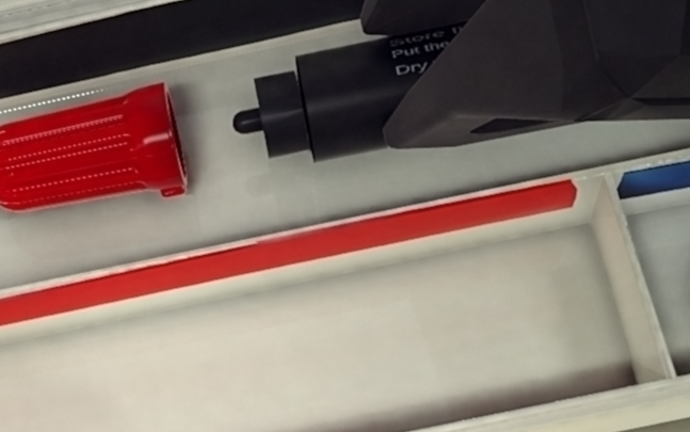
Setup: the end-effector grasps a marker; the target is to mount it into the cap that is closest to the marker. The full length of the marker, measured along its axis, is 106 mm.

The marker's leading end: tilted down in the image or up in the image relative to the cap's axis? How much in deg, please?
0°
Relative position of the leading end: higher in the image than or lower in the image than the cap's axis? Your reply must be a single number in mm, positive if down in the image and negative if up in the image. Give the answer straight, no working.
0.2
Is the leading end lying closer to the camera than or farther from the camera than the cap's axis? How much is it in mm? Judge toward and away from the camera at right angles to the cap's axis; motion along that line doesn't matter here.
Can't tell exactly from this view: probably between 7.0 mm closer and 7.0 mm farther. I'd look again from closer, or from another side.
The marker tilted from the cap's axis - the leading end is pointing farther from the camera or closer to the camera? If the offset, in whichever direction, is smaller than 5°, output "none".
none
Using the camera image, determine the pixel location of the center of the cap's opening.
(176, 135)
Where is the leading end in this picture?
(231, 124)
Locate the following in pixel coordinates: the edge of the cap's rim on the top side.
(166, 90)
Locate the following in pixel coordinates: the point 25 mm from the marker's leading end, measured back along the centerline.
(378, 95)
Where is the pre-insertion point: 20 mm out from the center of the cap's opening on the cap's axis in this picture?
(291, 111)
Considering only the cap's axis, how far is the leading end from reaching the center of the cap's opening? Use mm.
9.7 mm
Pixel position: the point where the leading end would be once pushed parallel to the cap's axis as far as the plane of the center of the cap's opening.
(175, 136)
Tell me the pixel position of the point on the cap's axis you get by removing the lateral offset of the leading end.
(231, 123)
